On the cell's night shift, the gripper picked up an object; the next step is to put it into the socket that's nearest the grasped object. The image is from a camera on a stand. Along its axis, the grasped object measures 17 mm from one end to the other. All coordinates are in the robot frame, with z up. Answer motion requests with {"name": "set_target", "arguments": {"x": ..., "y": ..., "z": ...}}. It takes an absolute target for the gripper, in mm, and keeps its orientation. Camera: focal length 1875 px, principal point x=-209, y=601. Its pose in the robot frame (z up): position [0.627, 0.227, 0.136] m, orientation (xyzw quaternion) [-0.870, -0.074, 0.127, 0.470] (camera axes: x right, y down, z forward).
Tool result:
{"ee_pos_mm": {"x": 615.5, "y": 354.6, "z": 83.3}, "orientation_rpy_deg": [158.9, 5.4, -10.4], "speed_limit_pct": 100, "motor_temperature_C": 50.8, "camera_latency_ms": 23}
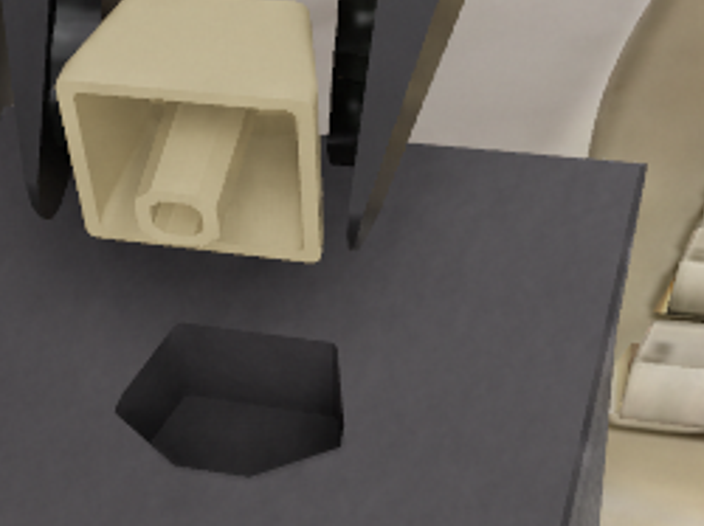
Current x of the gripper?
615.5
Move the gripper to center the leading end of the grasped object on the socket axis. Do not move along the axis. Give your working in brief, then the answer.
Now at {"x": 615.5, "y": 354.6, "z": 83.3}
Move by {"x": 0.7, "y": -0.7, "z": -0.3}
x: 615.5 + 0.7 = 616.2
y: 354.6 - 0.7 = 353.9
z: 83.3 - 0.3 = 83.0
=> {"name": "set_target", "arguments": {"x": 616.2, "y": 353.9, "z": 83.0}}
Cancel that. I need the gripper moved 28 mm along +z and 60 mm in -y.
{"name": "set_target", "arguments": {"x": 615.5, "y": 294.6, "z": 111.3}}
